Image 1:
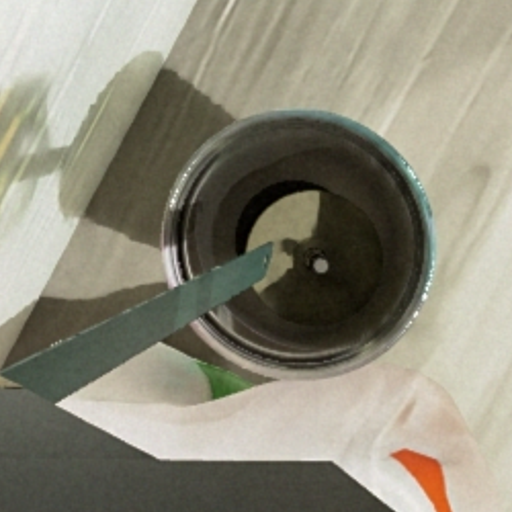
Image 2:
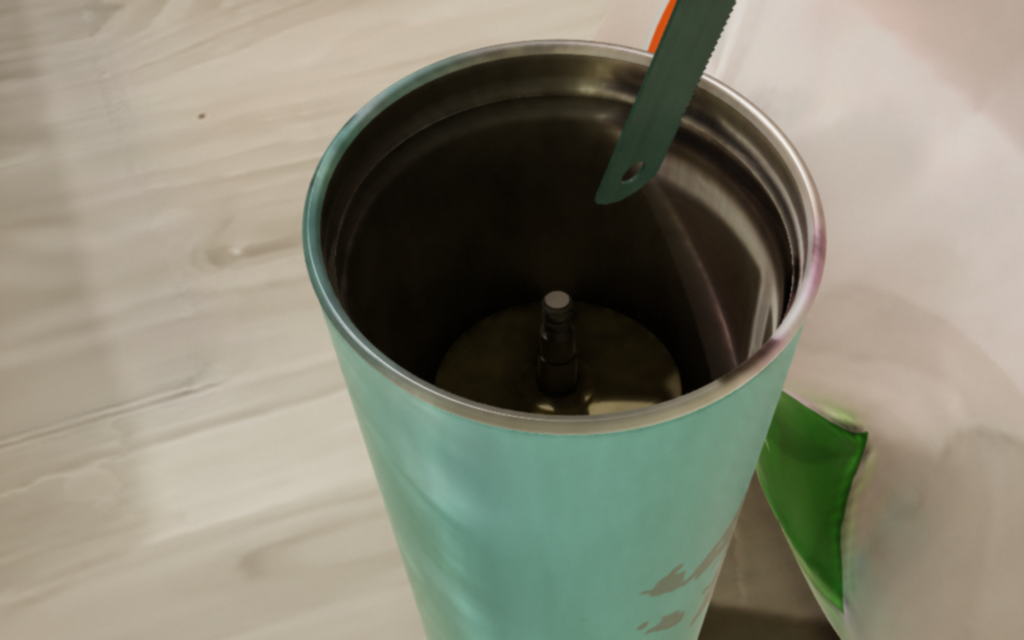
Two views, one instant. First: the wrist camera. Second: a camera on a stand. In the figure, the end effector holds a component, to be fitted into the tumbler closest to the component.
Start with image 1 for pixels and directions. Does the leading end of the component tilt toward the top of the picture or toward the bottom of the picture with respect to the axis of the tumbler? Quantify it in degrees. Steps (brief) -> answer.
Leading end at (270, 255)
50 mm back along its center line: (229, 277)
If it were straight, that would be at (263, 262)
The difference has a component of 15.6 px toward the bottom of the picture
At about 3.46 px/mm, that's 15.6 / 3.46 = 4.5 mm
Its tail end leans asin(4.5 / 50) = 5° that way, so its leading end points toward the top of the picture
Answer: 5 deg up
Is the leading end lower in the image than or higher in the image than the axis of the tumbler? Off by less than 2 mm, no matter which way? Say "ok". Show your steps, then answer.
Leading end at (270, 255), tumbler at (295, 242)
Gap along the axis ≈ 4.9 mm
Pushed straight in, it lands at (271, 255)
Its miss has a component of 12.8 px toward the bottom of the picture
Scale that way ≈ 2.94 px/mm
Offset = 12.8 / 2.94 = 4.4 mm
Answer: lower
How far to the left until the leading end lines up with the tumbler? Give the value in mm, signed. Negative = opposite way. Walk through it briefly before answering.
Leading end at (270, 255), tumbler at (295, 242)
Gap along the axis ≈ 4.9 mm
Pushed straight in, it lands at (271, 255)
Its miss has a component of 24.2 px to the left
Scale that way ≈ 2.96 px/mm
Offset = 24.2 / 2.96 = 8.2 mm
Answer: -8.2
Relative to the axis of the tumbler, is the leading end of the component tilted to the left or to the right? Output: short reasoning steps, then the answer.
Leading end at (270, 255)
50 mm back along its center line: (229, 277)
If it were straight, that would be at (263, 262)
The difference has a component of 34.2 px to the left
At about 3.45 px/mm, that's 34.2 / 3.45 = 9.9 mm
Its tail end leans asin(9.9 / 50) = 11° that way, so its leading end points to the right
Answer: right
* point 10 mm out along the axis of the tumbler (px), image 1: (294, 243)
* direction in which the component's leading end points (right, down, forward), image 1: [0.39, 0.00, 0.92]
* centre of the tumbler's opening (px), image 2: (563, 209)
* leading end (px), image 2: (616, 200)
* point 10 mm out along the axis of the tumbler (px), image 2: (565, 169)
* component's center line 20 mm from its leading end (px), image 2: (650, 124)
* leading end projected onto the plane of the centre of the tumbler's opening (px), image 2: (614, 219)
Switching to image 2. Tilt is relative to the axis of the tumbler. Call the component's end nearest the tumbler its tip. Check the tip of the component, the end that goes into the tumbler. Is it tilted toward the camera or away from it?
Away from it
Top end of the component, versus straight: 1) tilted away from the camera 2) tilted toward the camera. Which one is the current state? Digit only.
2
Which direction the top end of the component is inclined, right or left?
It is inclined to the right.
